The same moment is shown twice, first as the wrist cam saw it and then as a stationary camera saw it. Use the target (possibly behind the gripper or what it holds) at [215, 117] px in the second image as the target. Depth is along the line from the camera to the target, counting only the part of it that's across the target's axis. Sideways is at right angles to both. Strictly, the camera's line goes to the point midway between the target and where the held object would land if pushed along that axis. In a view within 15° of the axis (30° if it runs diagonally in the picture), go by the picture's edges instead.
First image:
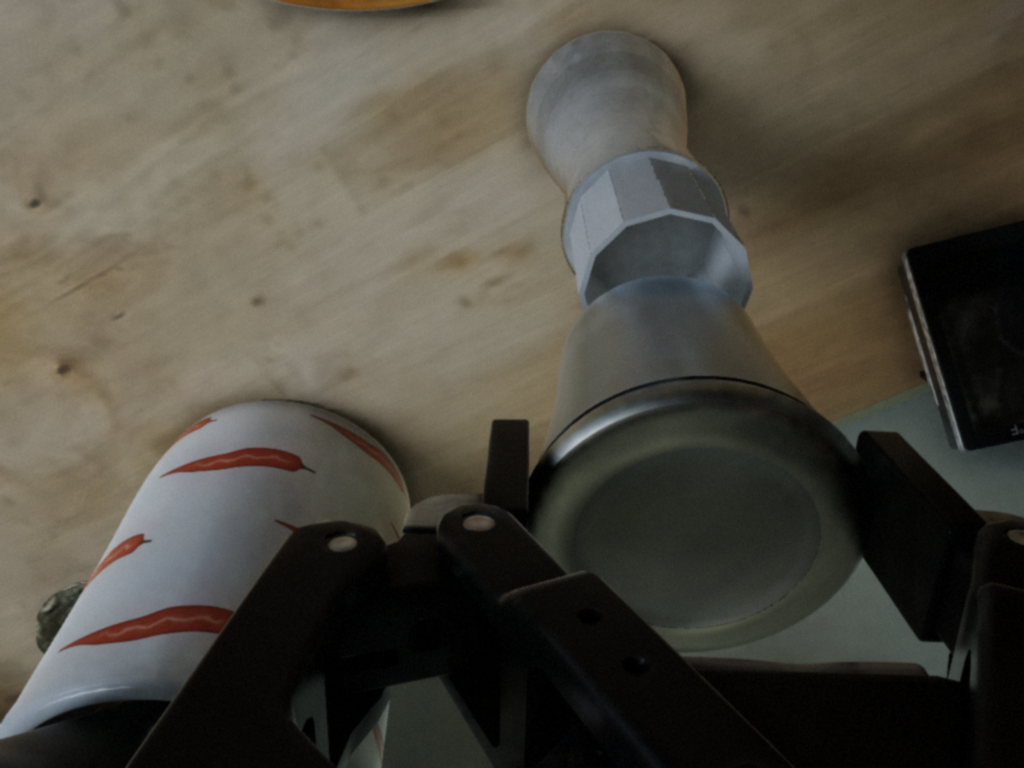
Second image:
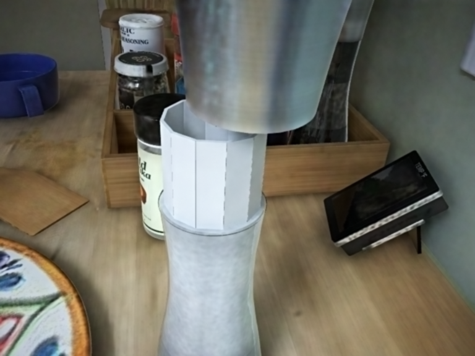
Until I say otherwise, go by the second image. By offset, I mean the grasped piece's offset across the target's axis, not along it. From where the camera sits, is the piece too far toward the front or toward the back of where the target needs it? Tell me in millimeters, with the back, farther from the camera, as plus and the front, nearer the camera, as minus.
-6 mm

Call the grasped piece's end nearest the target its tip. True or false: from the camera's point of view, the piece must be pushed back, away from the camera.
True

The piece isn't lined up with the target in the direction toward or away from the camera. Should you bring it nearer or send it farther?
Farther

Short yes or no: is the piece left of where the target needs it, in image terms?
No

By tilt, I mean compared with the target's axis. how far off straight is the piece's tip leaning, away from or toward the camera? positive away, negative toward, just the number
+3°
